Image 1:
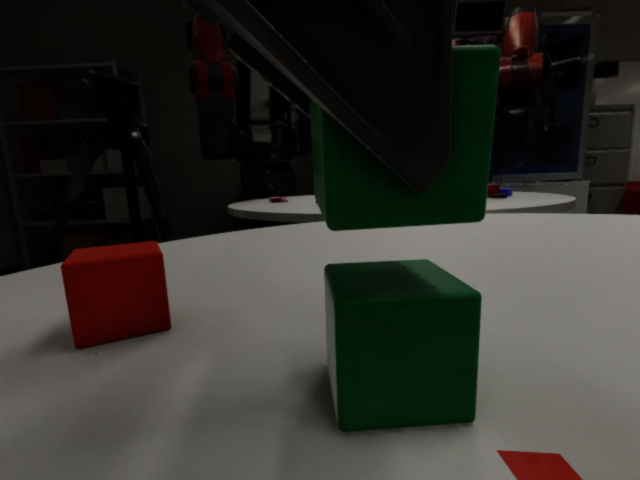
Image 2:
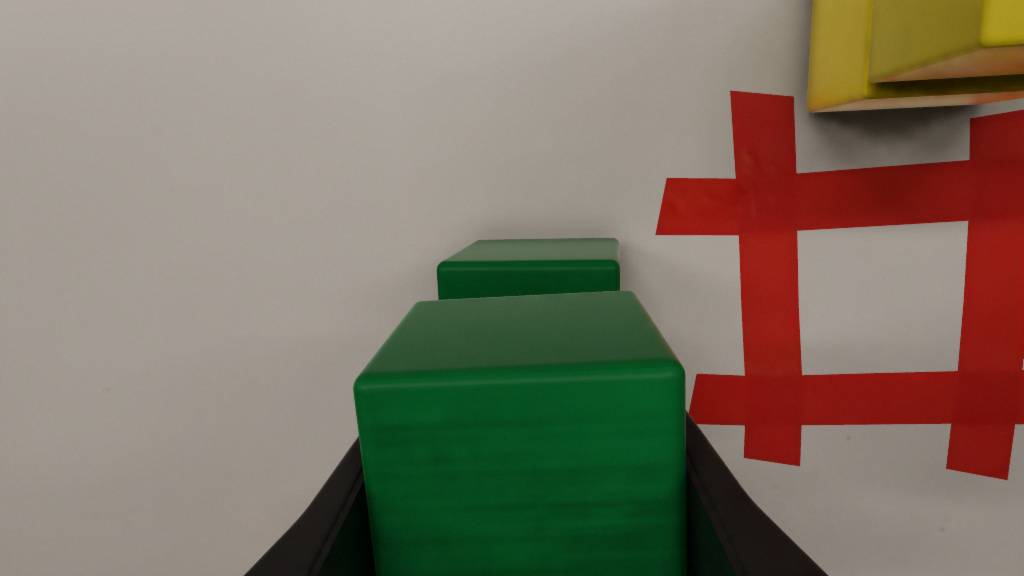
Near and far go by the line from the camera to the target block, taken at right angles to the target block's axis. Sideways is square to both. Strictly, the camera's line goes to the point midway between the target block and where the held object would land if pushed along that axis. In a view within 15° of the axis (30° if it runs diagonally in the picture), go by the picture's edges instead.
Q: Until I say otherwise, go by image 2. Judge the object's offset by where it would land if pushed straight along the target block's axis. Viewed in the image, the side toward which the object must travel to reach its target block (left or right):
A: Left

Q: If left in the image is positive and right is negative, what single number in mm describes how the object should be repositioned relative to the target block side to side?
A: +5 mm

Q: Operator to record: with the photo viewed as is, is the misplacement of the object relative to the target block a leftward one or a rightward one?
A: Rightward

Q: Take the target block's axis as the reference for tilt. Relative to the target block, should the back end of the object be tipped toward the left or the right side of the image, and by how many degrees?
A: Toward the left side, 7 degrees

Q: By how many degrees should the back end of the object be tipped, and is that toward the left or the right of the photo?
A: 7°, toward the left.

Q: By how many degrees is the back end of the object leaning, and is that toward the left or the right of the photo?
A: 7°, toward the right.
